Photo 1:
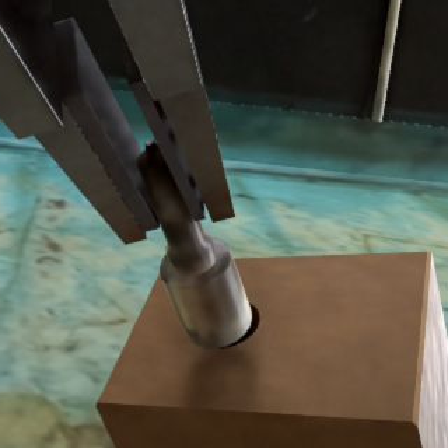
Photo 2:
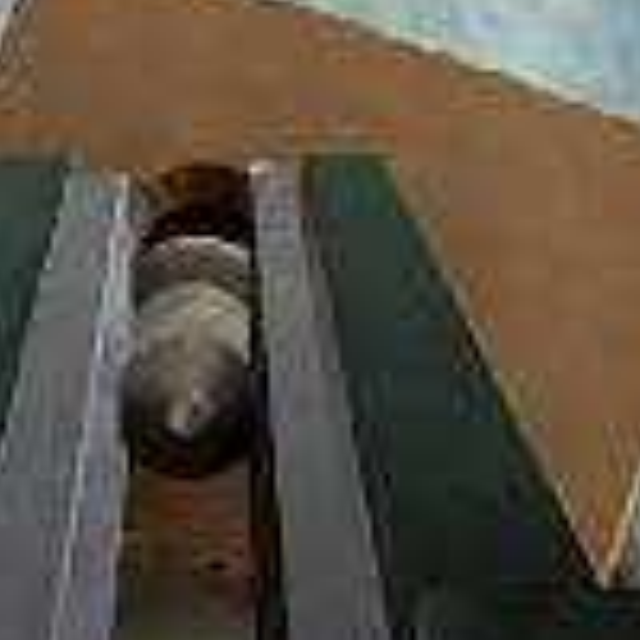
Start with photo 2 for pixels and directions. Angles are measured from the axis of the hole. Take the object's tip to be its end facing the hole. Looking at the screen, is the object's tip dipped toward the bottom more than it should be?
No
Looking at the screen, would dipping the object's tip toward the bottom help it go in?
Yes
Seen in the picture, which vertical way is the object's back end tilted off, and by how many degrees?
Down, 7°
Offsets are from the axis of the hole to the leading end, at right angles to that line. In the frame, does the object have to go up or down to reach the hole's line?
It has to go up in the frame.
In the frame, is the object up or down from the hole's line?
It's down from the line in the frame.
